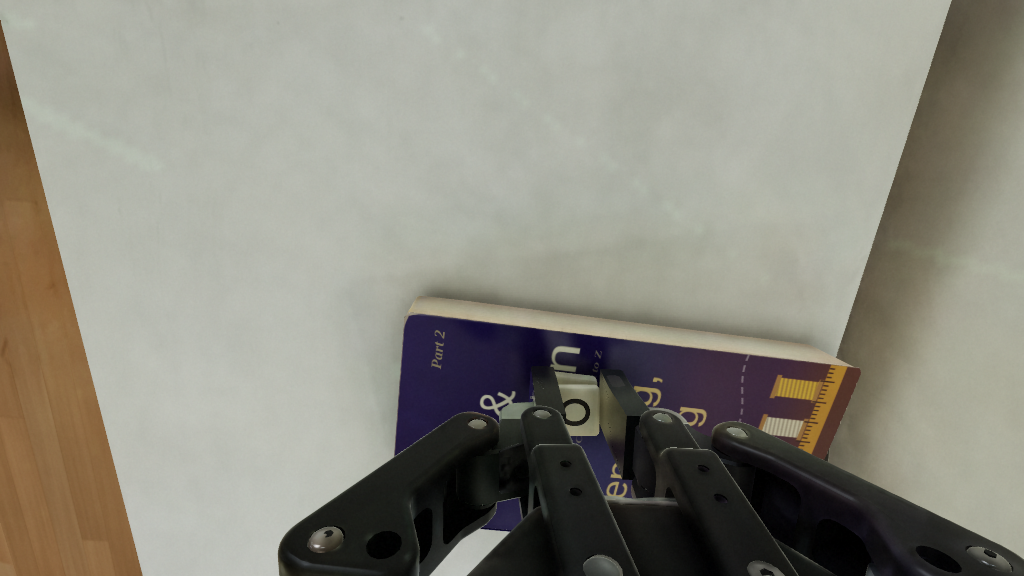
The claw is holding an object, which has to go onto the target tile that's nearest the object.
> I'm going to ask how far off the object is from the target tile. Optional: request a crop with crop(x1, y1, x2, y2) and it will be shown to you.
crop(530, 350, 640, 460)
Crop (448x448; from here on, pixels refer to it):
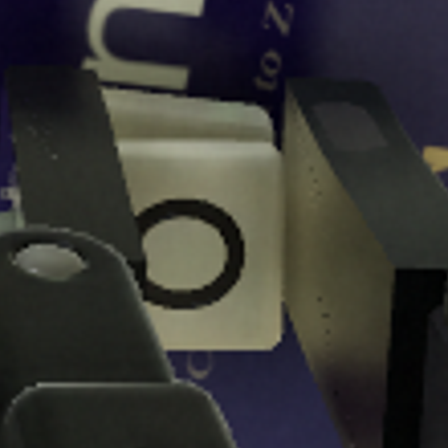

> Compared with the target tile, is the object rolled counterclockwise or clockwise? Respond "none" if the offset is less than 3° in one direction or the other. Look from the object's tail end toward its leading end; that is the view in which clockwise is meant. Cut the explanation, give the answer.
Counterclockwise

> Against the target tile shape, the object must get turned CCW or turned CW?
CW

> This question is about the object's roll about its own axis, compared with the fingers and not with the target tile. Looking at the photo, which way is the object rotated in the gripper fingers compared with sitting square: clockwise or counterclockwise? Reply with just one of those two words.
counterclockwise

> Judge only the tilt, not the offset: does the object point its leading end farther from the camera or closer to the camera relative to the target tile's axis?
Farther

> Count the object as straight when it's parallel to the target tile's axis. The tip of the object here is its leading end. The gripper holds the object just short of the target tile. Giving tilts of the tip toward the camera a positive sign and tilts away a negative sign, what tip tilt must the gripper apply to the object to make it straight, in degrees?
+12°

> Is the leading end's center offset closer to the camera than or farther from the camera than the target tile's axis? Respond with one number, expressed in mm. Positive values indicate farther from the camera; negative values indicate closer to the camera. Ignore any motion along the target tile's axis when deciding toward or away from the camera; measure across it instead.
-0.2

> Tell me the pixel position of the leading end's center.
(176, 237)

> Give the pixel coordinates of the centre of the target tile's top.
(166, 202)

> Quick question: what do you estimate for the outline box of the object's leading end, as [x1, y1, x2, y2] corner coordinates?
[74, 139, 279, 334]

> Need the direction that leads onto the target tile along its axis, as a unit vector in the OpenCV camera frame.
[-0.03, -0.31, 0.95]

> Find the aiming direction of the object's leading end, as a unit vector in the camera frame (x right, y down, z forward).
[-0.01, -0.09, 1.00]

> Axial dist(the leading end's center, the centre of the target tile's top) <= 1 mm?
No

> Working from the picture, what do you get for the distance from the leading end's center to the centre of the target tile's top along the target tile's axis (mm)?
6.5 mm

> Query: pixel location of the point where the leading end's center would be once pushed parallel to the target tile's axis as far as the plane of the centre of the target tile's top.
(165, 200)
